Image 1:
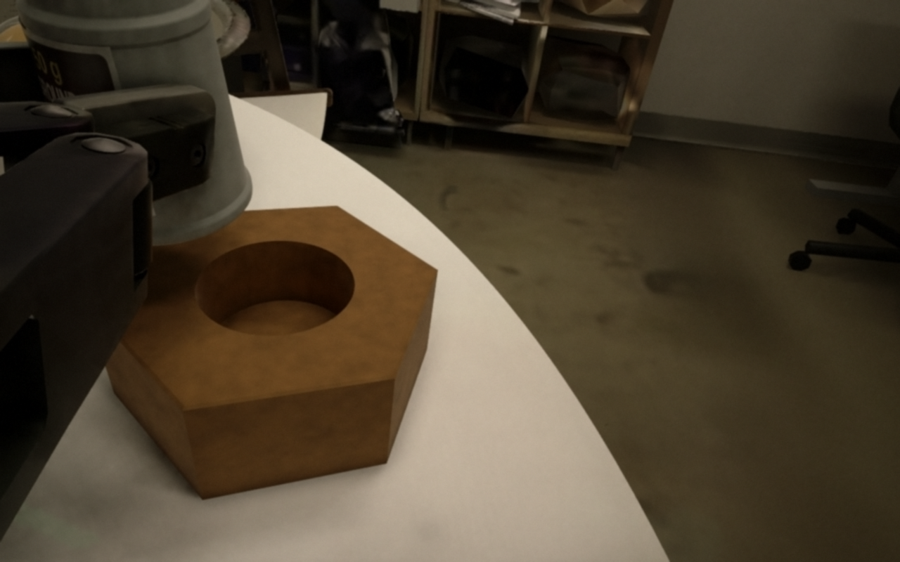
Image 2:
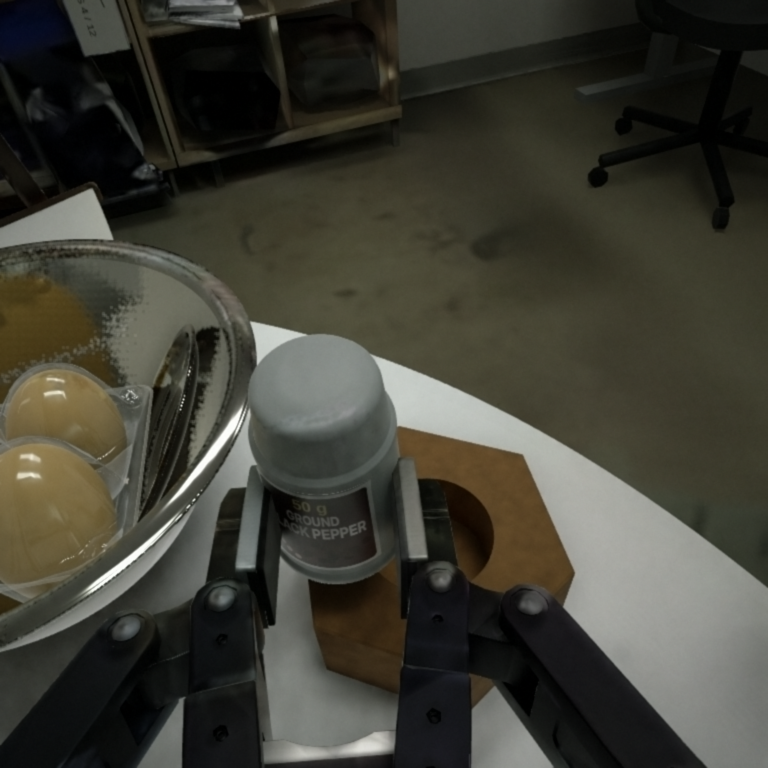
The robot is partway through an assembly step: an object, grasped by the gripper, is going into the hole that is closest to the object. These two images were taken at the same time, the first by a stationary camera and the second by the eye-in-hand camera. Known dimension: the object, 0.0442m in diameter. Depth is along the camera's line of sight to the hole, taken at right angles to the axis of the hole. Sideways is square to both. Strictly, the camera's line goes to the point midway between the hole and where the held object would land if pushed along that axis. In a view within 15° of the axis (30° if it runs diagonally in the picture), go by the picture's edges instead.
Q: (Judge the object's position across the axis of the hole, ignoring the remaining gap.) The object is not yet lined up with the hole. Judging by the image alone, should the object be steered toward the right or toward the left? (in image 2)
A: Toward the right
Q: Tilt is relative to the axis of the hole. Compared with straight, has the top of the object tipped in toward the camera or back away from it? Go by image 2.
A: It has tipped 4.9 degrees in toward the camera.
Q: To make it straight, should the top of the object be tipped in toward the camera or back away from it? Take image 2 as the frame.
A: It should be tipped 4.9 degrees back away from the camera.
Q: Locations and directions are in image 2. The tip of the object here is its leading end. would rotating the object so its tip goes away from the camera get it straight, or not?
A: no
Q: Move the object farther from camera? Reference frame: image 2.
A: Yes
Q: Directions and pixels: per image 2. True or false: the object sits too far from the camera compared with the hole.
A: False
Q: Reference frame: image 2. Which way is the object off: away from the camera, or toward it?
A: toward
